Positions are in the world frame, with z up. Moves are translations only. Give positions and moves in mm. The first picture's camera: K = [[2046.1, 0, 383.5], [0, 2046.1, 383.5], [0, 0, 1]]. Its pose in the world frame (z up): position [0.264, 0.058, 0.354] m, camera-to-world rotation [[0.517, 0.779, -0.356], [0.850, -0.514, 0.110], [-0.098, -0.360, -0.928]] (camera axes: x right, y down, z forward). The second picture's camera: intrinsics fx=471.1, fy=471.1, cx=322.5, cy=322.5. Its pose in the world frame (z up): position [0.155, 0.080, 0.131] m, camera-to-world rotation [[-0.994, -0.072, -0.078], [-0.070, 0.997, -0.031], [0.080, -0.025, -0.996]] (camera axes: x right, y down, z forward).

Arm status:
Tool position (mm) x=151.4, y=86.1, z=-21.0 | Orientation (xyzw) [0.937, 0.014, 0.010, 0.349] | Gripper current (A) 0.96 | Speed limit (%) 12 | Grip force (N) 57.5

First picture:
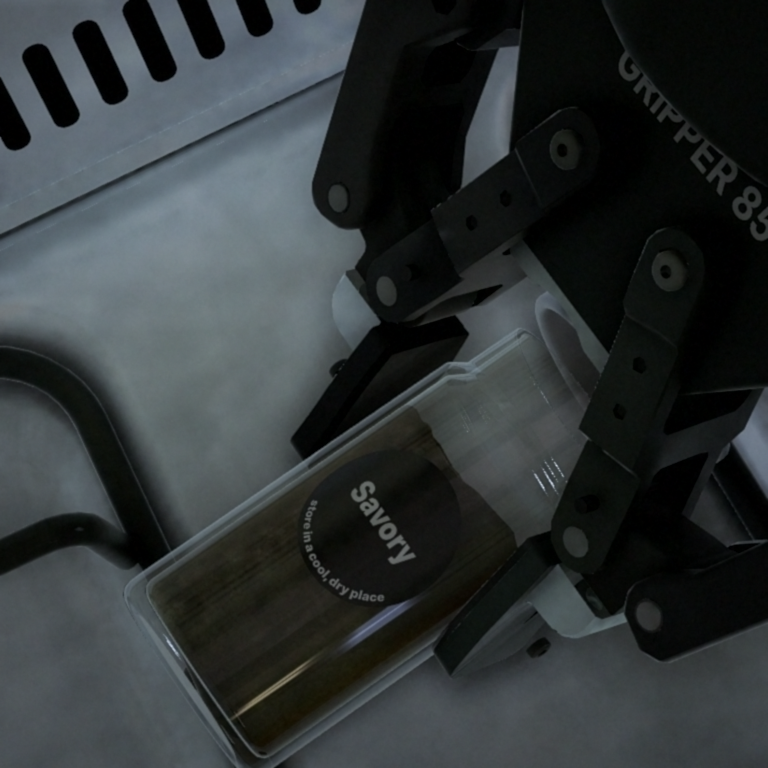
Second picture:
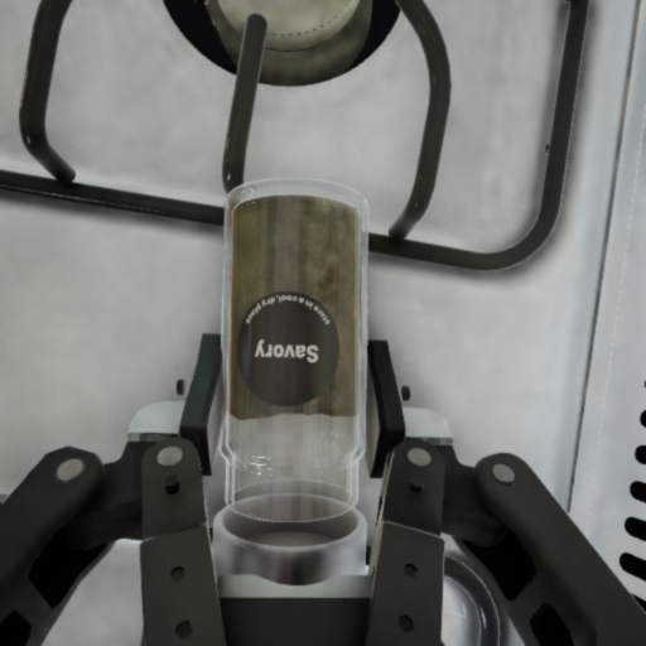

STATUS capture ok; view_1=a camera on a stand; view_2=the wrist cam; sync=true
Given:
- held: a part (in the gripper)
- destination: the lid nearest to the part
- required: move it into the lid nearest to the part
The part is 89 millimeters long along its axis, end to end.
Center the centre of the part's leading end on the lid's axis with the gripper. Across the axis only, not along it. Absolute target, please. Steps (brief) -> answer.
Now at x=151.4, y=86.1, z=-21.0
Move by x=0.2, y=0.0, z=-0.1
x: 151.4 + 0.2 = 151.6
y: 86.1 + 0.0 = 86.1
z: -21.0 - 0.1 = -21.1
=> x=151.6, y=86.1, z=-21.1
